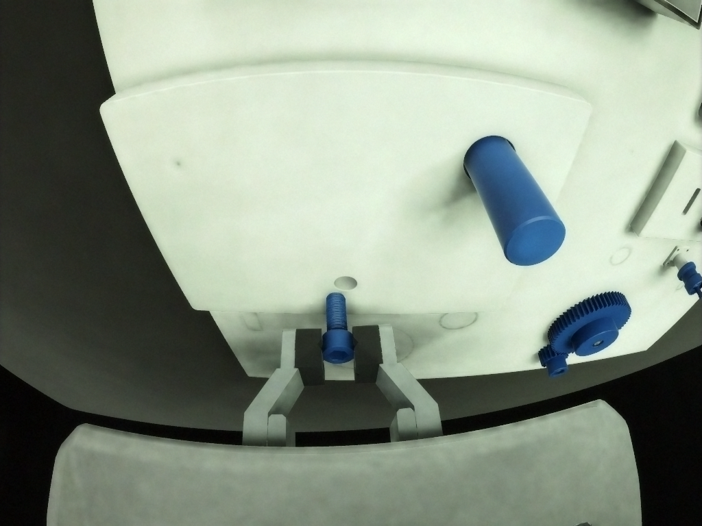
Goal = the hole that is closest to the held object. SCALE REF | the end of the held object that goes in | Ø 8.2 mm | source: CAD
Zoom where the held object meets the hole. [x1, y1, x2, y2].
[280, 250, 410, 380]
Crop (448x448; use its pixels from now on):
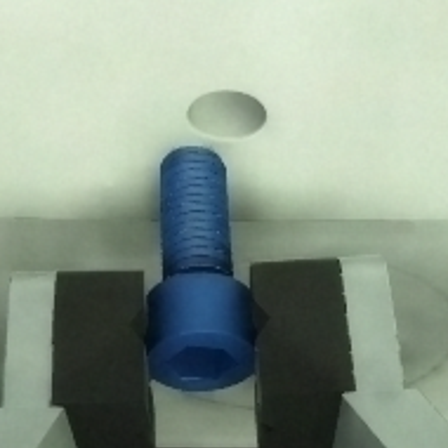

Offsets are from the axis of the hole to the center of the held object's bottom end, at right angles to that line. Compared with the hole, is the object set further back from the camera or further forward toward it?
Further back

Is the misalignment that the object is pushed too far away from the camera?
Yes

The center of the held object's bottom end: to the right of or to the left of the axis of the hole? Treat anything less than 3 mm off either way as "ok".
Left

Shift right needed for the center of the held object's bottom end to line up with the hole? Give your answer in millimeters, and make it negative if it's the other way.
3.9

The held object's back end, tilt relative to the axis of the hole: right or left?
Right

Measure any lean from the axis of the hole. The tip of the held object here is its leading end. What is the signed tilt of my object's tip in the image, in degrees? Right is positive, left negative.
-4°

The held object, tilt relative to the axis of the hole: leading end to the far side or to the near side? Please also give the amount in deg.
Far side, 5 degrees
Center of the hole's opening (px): (226, 117)
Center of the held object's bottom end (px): (193, 167)
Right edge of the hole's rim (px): (265, 118)
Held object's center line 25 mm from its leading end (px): (203, 339)
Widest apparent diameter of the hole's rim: 77 px
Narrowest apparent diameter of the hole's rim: 48 px
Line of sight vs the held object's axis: 49 degrees
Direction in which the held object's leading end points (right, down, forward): [-0.07, -0.68, 0.73]
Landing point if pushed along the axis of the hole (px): (193, 160)
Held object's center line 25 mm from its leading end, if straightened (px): (186, 349)
